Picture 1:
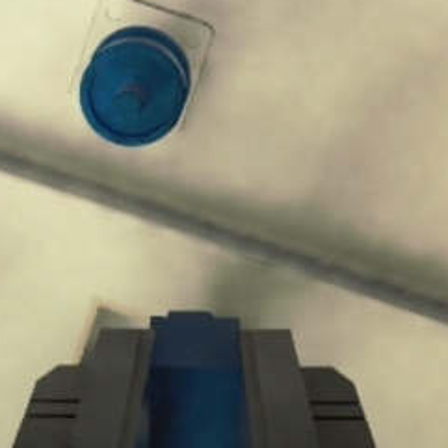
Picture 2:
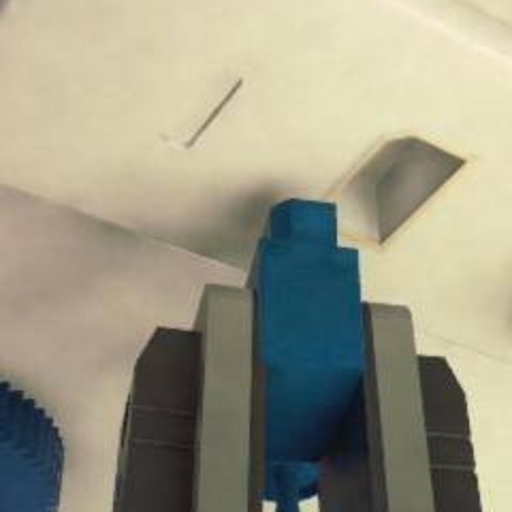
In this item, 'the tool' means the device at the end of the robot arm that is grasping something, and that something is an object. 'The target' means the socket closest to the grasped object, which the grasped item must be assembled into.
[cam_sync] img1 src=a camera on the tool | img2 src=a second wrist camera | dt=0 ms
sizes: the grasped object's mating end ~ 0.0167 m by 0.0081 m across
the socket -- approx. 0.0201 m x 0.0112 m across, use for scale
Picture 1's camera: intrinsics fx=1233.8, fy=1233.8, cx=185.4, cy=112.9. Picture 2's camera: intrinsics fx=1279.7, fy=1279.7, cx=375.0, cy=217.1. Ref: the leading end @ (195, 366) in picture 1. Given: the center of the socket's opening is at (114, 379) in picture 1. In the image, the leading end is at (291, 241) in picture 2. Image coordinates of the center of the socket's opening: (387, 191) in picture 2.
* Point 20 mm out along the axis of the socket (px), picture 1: (102, 439)
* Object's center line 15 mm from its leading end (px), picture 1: (195, 411)
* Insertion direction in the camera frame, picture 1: [0.02, -0.18, 0.98]
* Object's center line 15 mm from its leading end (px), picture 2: (292, 337)
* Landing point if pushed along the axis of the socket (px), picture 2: (290, 202)
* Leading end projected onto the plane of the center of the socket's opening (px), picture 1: (196, 349)

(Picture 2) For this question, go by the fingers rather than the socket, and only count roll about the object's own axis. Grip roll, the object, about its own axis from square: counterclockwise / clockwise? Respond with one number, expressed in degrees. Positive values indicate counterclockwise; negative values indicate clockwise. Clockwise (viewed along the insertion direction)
0

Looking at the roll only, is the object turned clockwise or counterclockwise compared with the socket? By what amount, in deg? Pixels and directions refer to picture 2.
19 deg counterclockwise

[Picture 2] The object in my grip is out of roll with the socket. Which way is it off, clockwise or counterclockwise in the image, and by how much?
Counterclockwise, by 19°.

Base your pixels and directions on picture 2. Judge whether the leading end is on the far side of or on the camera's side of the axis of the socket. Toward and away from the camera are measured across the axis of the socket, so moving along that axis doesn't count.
Far side

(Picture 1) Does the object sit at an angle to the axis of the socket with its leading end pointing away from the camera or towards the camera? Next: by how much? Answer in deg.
0 deg
